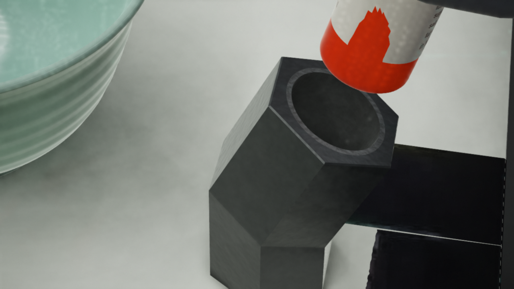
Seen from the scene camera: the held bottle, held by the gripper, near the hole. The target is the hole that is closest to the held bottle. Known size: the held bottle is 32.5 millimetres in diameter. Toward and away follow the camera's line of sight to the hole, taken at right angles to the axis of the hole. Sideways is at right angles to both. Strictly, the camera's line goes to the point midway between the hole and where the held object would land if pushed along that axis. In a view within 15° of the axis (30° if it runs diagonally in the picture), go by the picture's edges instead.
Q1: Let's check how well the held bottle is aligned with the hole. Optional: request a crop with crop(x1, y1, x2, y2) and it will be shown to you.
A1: crop(170, 0, 450, 280)
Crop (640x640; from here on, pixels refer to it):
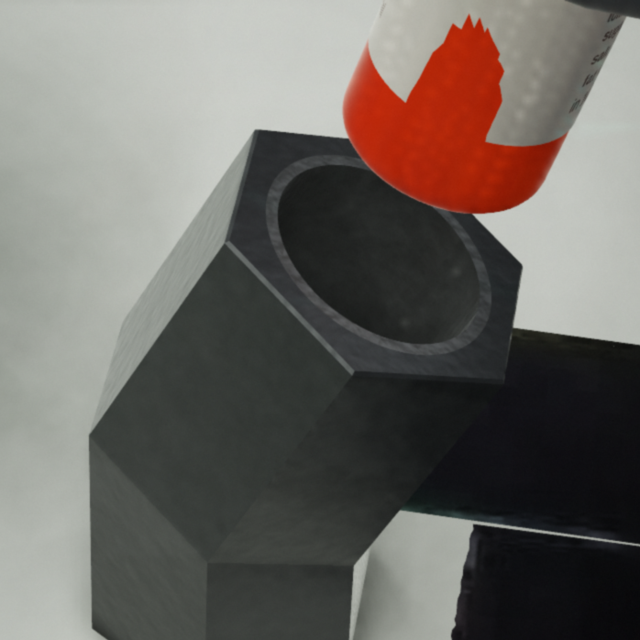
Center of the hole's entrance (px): (379, 252)
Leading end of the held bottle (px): (436, 152)
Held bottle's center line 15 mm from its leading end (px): (473, 73)
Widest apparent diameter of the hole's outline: 230 px
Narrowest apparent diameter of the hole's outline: 141 px
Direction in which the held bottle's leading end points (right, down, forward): [-0.30, 0.73, 0.61]
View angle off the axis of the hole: 52 degrees
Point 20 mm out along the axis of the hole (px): (443, 168)
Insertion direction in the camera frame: [-0.44, 0.62, 0.65]
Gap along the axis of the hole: 27 mm
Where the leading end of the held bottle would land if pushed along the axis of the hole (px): (349, 269)
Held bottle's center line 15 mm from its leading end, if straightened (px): (487, 85)
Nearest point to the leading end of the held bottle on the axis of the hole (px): (466, 137)
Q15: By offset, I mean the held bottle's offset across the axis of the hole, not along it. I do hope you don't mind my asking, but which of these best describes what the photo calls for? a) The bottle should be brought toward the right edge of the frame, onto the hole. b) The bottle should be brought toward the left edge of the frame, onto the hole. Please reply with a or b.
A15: a
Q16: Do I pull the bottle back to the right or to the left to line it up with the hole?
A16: right
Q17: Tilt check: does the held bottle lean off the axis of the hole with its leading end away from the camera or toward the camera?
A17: Toward
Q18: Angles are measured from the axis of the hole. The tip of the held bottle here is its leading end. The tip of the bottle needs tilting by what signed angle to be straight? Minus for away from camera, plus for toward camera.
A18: -2°
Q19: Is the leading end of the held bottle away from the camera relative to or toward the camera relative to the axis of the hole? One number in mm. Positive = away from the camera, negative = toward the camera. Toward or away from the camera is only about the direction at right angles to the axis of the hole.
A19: -8
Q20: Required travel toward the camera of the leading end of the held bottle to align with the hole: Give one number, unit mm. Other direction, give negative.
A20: -8
